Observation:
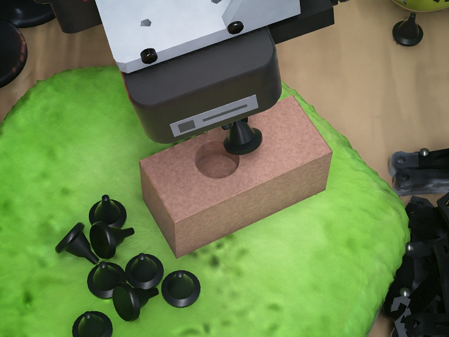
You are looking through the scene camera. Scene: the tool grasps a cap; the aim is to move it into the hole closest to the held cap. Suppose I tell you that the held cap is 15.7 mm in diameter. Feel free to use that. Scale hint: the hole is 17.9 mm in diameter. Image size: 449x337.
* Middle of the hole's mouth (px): (217, 159)
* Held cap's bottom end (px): (244, 144)
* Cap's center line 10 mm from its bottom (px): (237, 124)
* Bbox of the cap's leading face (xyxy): [225, 132, 263, 156]
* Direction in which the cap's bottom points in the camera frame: [0.27, 0.79, 0.55]
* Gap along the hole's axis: 6.7 mm
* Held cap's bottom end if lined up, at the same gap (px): (217, 150)
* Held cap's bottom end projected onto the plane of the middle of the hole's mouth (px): (243, 153)
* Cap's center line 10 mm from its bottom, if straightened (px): (245, 130)
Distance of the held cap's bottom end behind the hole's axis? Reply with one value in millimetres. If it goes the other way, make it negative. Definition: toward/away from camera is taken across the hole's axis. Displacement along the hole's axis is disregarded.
3.2
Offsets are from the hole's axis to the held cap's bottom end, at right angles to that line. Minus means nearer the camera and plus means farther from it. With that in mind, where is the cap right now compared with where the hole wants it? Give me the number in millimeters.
+3.2 mm
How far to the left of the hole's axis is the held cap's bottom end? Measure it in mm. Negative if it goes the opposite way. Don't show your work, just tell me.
-10.6
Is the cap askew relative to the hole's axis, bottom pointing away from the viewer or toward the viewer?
Toward
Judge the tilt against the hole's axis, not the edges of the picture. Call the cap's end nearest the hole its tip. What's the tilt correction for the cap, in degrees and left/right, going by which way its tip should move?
17° left
